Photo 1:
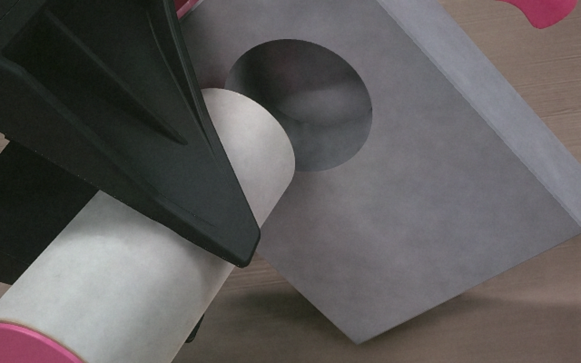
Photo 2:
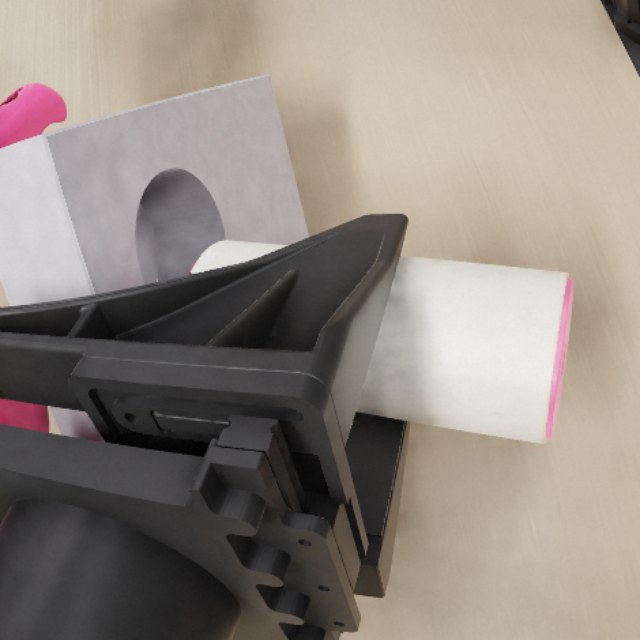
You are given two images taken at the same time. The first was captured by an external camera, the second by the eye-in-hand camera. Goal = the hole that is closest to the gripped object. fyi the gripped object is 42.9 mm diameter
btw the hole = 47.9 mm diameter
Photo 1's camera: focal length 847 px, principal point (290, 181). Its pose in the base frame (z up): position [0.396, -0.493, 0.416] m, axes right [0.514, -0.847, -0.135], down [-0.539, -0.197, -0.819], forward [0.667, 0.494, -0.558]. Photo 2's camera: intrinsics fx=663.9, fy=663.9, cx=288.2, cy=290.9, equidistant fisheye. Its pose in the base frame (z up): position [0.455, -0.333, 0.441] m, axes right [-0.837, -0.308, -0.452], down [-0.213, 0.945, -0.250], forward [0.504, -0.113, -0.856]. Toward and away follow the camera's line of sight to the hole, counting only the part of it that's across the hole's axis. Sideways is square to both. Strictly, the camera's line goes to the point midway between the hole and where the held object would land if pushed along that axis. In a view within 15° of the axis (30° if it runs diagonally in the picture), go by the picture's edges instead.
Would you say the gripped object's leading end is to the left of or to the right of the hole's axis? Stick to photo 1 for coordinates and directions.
left

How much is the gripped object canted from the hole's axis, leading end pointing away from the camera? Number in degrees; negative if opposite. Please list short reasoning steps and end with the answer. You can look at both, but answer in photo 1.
Leading end at (234, 143)
50 mm back along its center line: (154, 247)
If it were straight, that would be at (180, 243)
The difference has a component of 17.3 px further from the camera
At about 2.57 px/mm, that's 17.3 / 2.57 = 6.7 mm
Its tail end leans asin(6.7 / 50) = 8° that way, so its leading end points nearer to the camera
Answer: -8

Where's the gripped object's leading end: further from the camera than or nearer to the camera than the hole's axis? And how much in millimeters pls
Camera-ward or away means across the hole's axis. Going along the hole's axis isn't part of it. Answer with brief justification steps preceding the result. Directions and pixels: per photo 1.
Photo 1: leading end at (234, 143), hole at (296, 108)
Photo 2: leading end at (217, 311), hole at (185, 245)
Let g be the gap along the axis, d the offset away from photo 1's camera, and s the offset to the right in photo 1
s ≈ -12.4 mm
In photo 1 it looks 18.4 mm out along the axis: 0.56 g + 0.83 d + 0.03 s = 18.4
In photo 2 it looks 7.0 mm out along the axis: 0.82 g + 0.34 d + 0.46 s = 7.0
Solving: g = 8.5 mm, d = 16.9 mm
Answer: 16.9 mm further

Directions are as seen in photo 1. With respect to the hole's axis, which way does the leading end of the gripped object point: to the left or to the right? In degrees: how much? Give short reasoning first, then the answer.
Leading end at (234, 143)
50 mm back along its center line: (154, 247)
If it were straight, that would be at (180, 243)
The difference has a component of 22.3 px to the left
At about 3.68 px/mm, that's 22.3 / 3.68 = 6.1 mm
Its tail end leans asin(6.1 / 50) = 7° that way, so its leading end points to the right
Answer: 7° right

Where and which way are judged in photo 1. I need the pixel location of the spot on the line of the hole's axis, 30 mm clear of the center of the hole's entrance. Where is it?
(271, 161)

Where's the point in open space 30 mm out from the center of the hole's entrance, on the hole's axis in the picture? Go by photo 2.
(271, 233)

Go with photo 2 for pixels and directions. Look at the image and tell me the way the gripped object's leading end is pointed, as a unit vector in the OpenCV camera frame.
[-0.89, -0.11, 0.44]

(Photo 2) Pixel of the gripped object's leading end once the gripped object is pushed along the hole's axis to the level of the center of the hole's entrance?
(194, 312)

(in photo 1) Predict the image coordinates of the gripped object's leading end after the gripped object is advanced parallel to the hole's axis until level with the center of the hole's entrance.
(242, 129)

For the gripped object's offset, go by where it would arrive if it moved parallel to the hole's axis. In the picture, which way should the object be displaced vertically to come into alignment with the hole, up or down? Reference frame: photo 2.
Up

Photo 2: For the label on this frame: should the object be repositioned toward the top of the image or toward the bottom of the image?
Top
